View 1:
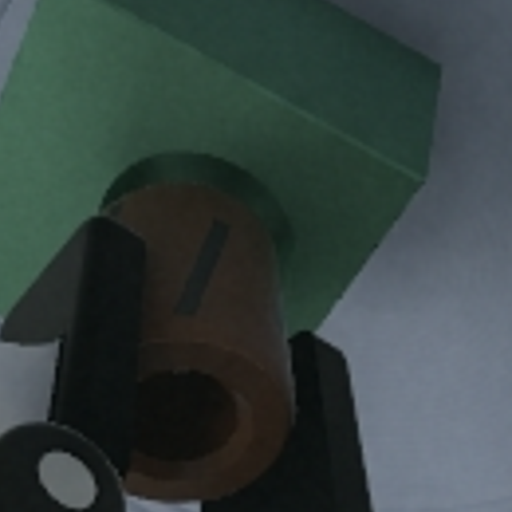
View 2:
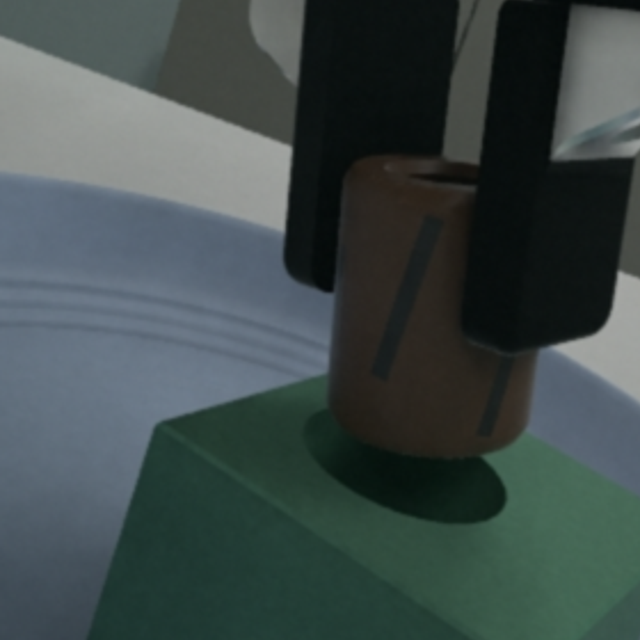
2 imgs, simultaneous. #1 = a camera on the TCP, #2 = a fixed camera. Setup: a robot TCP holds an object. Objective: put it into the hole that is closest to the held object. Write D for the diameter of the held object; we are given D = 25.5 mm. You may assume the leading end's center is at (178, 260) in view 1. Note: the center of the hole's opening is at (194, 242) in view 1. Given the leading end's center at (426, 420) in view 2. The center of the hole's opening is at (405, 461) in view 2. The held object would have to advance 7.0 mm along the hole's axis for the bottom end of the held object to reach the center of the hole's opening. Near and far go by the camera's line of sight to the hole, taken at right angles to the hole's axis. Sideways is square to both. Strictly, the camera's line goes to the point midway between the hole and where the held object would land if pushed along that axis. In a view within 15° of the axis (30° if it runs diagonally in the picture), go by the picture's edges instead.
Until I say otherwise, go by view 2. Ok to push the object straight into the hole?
Not yet. Swing the object's rear end 14 degrees to the right, pivoting on its leading end. Move the object 1.5 mm away from the viewer. Then slide it straight in.
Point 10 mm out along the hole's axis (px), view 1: (176, 282)
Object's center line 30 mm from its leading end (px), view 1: (177, 417)
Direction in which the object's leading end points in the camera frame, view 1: [-0.03, -0.58, 0.81]
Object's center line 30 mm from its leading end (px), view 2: (451, 185)
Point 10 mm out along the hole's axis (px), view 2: (432, 393)
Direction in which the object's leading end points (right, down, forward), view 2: [-0.10, 0.96, 0.25]
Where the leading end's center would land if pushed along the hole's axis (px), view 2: (407, 467)
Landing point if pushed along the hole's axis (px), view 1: (191, 232)
